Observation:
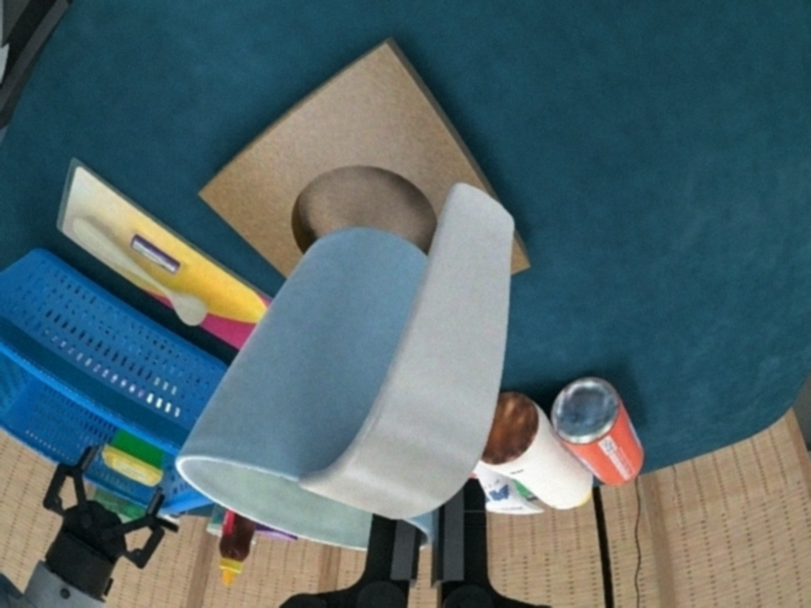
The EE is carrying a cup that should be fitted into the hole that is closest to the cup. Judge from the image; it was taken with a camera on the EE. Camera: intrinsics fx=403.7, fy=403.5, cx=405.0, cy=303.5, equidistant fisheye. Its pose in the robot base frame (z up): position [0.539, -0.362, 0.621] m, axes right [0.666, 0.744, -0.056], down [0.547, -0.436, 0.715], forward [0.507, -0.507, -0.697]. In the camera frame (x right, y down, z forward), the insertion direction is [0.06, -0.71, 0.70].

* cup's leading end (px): (371, 284)
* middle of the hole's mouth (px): (363, 232)
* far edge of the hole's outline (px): (353, 284)
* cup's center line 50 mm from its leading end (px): (341, 377)
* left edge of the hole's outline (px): (291, 218)
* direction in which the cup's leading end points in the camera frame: [0.16, -0.70, 0.70]
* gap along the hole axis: 26.0 mm
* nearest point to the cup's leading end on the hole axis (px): (355, 267)

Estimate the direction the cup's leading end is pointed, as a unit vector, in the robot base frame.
[0.08, 0.07, -0.99]

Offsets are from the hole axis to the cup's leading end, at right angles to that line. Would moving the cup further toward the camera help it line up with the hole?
Yes

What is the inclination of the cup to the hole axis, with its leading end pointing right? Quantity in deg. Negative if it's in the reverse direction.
6

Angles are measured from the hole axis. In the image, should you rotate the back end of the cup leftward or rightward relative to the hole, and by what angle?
Rightward, 6°

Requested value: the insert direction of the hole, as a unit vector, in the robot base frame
[0.00, 0.00, -1.00]

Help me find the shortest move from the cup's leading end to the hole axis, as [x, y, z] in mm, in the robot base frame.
[-11.2, 1.6, 0.0]

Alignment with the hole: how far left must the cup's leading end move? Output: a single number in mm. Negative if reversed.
8.2

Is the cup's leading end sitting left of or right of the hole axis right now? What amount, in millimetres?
right, 8.2 mm

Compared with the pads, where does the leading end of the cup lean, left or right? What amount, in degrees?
right, 5°
